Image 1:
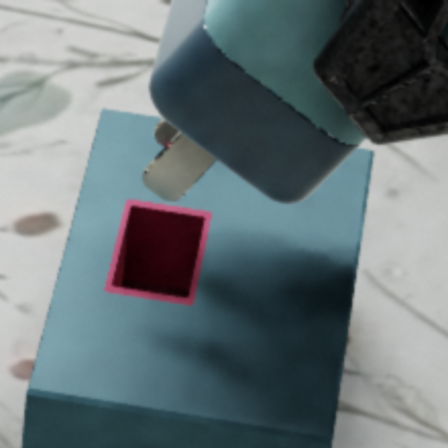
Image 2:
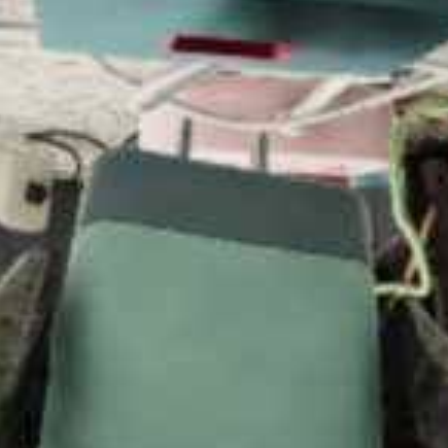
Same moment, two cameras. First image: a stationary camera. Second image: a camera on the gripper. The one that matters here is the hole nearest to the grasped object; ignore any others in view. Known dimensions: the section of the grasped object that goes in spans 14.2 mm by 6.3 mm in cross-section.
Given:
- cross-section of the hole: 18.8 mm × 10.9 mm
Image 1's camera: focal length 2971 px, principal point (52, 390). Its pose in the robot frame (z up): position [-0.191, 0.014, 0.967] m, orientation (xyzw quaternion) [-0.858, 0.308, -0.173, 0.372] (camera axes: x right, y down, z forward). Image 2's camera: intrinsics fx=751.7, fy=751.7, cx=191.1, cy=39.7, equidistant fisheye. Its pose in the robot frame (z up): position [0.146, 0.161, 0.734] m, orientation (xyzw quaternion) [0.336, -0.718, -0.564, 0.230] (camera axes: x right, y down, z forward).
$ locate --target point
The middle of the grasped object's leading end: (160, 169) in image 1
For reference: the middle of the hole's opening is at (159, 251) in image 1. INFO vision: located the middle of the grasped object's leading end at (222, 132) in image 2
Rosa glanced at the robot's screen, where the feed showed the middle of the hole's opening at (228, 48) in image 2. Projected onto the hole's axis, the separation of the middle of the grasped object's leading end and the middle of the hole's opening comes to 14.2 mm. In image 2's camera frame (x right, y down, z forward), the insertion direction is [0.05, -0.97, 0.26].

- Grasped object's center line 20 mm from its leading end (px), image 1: (250, 73)
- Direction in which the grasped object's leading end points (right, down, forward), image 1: [-0.59, 0.61, 0.52]
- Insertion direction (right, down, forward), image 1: [-0.07, 0.75, 0.66]
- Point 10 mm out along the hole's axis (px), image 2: (225, 106)
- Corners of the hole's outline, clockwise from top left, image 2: (177, 35), (290, 44), (273, 59), (168, 50)
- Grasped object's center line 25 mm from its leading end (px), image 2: (215, 262)
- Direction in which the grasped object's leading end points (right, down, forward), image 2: [0.06, -0.68, 0.73]
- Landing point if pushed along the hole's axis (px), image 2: (225, 49)
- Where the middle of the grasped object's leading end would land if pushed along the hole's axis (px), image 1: (151, 248)
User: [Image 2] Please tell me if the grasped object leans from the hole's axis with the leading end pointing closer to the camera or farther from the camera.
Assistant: Farther
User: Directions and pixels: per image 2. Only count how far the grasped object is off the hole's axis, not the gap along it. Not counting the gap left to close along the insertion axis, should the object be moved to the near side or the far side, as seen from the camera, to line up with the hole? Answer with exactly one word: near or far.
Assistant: near
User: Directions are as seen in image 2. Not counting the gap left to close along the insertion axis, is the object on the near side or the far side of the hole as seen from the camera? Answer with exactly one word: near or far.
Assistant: far
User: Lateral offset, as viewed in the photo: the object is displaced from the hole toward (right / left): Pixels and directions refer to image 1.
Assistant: Left
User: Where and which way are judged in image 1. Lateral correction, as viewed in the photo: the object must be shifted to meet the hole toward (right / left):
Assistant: Right
